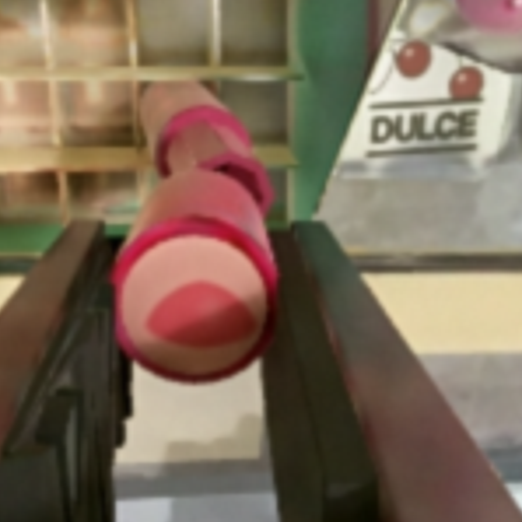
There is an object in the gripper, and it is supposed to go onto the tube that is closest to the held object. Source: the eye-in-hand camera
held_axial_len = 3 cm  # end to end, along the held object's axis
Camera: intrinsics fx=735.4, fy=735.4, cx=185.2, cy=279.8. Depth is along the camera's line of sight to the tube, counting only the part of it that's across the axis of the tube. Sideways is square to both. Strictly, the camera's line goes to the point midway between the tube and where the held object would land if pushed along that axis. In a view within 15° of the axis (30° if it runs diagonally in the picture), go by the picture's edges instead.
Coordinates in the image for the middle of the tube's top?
(228, 197)

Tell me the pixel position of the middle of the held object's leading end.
(199, 232)

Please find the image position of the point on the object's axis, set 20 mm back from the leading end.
(195, 276)

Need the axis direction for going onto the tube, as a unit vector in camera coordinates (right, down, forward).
[-0.10, -0.36, 0.93]

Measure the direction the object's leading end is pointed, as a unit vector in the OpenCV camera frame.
[0.03, -0.29, 0.96]

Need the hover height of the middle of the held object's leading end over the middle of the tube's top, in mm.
4.3

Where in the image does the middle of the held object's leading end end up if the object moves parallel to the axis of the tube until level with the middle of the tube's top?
(195, 223)

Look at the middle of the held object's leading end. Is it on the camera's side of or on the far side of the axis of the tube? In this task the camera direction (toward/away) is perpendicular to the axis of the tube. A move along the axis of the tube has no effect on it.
Far side

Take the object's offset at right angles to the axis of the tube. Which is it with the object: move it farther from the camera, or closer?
Move it closer to the camera, 1.2 mm.

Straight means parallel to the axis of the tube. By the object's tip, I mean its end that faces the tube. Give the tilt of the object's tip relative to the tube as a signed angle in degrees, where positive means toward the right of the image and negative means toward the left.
+5°

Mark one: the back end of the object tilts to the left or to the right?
left

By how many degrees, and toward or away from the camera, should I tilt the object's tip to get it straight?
7 degrees, toward the camera.
